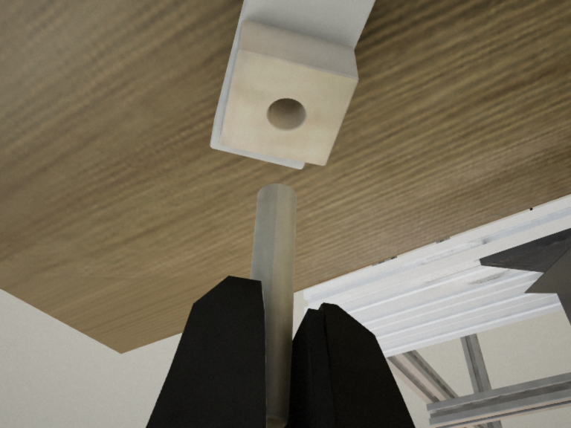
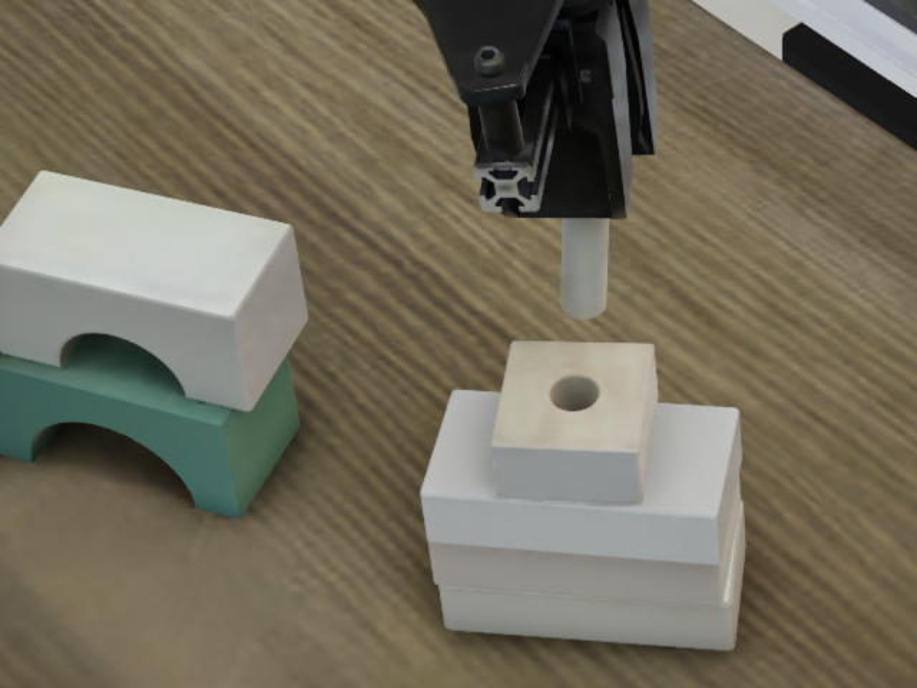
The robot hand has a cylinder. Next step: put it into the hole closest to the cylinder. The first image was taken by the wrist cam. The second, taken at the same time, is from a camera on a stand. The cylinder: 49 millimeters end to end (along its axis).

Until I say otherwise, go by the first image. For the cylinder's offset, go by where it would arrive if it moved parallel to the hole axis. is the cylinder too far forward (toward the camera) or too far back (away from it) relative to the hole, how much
too far back, 3 mm

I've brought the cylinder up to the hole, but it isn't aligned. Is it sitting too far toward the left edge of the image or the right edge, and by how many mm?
The left edge, 2 mm

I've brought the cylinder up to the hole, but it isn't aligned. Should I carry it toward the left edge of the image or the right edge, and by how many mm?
The right edge, 2 mm

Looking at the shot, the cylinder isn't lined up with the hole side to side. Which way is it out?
Left

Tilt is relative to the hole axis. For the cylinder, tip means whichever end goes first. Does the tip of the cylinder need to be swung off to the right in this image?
No.

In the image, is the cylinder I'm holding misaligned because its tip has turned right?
Yes

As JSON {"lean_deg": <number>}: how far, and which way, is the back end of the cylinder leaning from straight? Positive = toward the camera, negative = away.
{"lean_deg": -5}
